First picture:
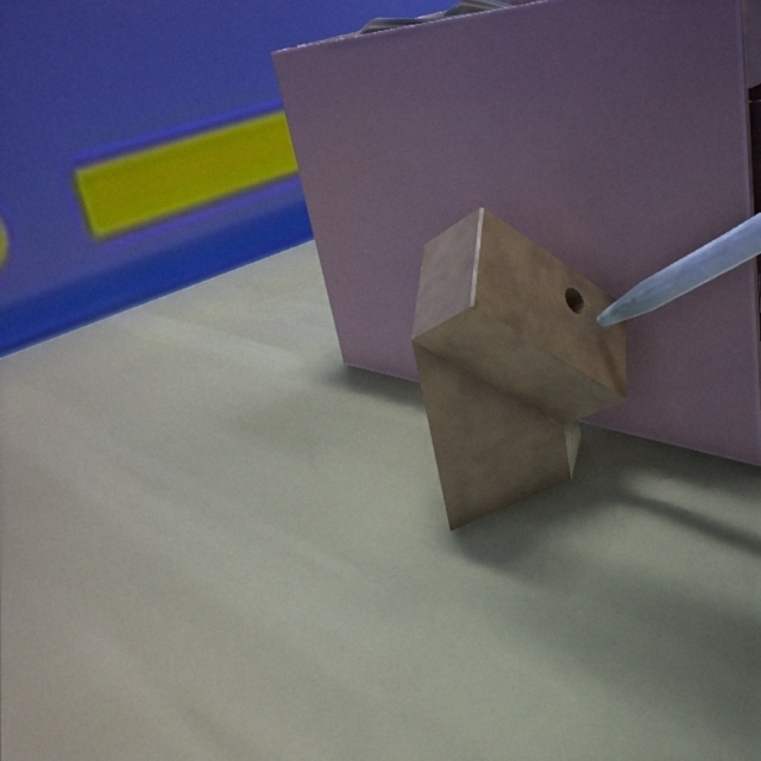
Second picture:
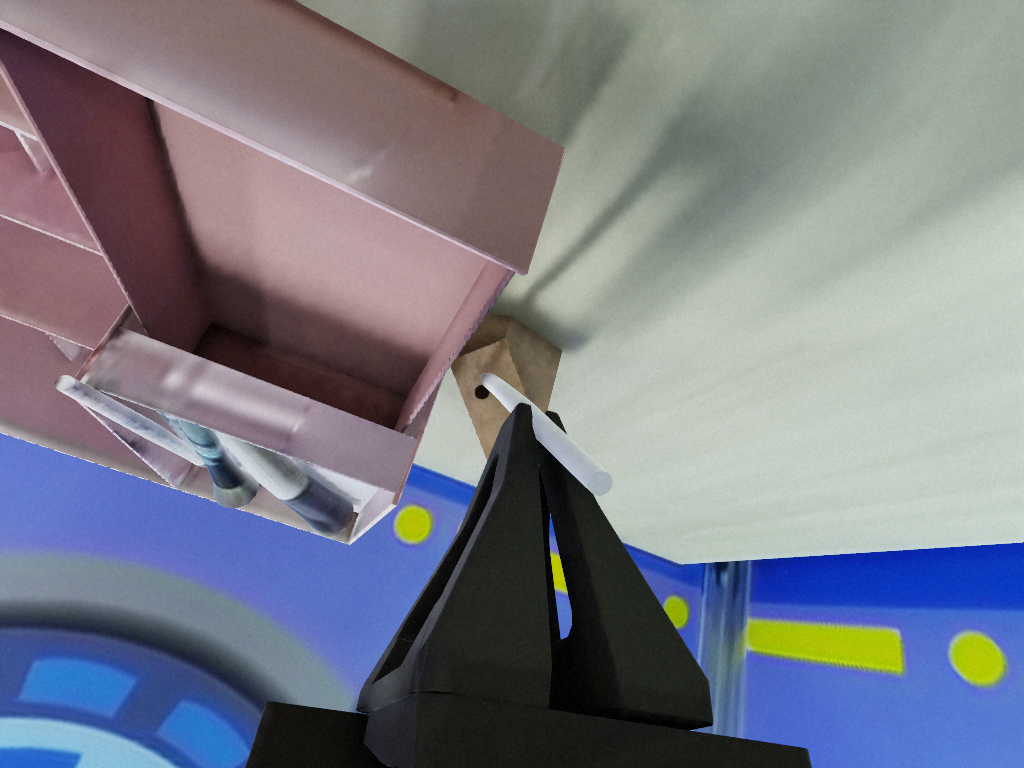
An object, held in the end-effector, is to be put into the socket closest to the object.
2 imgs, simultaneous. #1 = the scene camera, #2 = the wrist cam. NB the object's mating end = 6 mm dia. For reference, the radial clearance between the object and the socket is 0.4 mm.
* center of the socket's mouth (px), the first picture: [574, 300]
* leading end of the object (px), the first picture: [602, 320]
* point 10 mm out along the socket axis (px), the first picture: [608, 283]
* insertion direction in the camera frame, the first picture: [-0.62, 0.33, 0.72]
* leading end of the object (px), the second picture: [484, 376]
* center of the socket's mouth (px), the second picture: [481, 392]
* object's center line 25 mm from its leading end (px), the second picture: [493, 385]
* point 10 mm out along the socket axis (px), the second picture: [481, 392]
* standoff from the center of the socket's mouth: 0.29 cm
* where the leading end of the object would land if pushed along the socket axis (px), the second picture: [484, 376]
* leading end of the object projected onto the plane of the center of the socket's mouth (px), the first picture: [592, 325]
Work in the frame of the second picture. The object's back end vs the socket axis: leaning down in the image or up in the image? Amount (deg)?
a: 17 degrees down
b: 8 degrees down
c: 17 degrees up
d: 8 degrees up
b
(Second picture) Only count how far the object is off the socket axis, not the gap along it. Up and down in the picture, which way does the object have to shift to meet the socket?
Down
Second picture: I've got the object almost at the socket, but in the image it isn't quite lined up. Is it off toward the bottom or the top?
top
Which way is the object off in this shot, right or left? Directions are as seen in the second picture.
It's off to the right.
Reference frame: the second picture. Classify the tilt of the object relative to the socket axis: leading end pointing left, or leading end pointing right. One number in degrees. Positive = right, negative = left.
-10
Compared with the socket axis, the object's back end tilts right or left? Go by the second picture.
right
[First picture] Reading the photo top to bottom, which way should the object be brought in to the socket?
Toward the top
